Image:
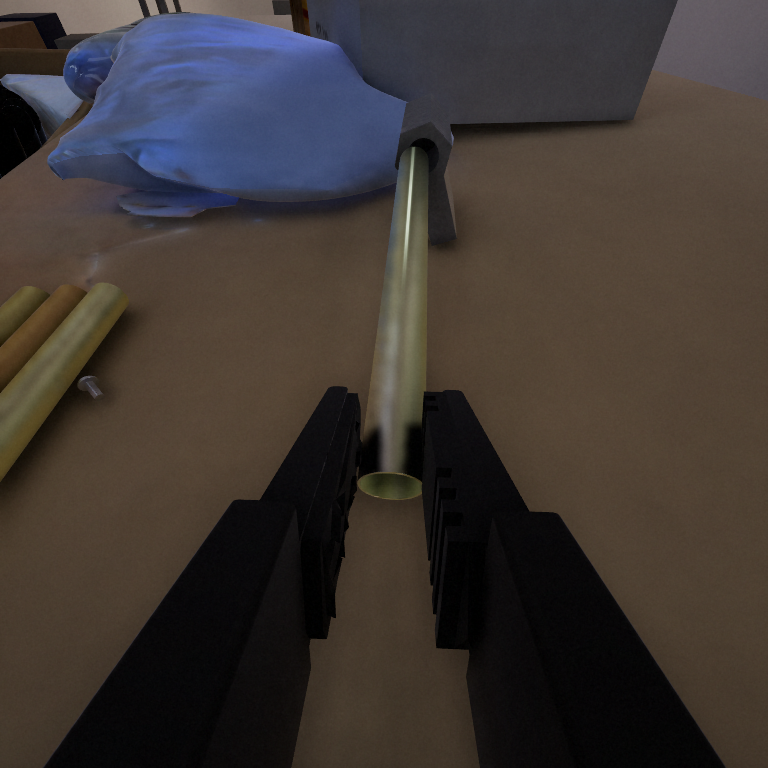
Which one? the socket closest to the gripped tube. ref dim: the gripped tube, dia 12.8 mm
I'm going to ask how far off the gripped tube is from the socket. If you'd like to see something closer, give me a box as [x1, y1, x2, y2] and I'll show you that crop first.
[350, 110, 470, 230]
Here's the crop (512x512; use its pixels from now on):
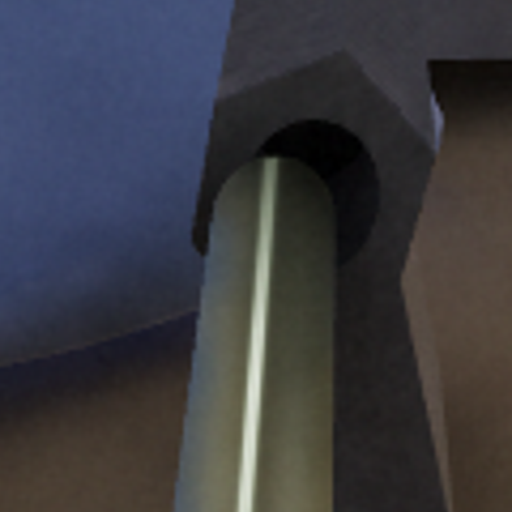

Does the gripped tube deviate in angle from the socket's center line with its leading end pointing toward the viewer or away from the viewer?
Toward

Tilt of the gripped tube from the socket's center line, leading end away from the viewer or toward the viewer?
Toward

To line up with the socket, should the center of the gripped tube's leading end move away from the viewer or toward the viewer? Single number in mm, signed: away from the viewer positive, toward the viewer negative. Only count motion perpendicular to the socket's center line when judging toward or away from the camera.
-2

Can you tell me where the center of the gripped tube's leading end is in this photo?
(273, 225)

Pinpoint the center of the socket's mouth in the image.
(310, 200)

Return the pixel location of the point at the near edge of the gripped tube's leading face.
(278, 155)

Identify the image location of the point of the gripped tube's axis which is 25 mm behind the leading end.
(265, 333)

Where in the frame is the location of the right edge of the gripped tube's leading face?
(335, 228)

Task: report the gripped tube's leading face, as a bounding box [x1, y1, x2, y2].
[211, 155, 335, 291]

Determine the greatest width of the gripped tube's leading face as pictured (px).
136

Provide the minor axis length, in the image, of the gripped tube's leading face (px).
123

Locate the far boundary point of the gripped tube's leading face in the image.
(268, 291)

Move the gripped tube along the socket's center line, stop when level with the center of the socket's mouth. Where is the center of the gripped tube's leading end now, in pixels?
(274, 217)

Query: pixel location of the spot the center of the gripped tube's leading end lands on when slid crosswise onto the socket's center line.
(309, 208)

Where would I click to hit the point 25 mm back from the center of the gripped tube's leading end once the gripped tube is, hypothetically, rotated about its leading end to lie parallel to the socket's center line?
(264, 319)
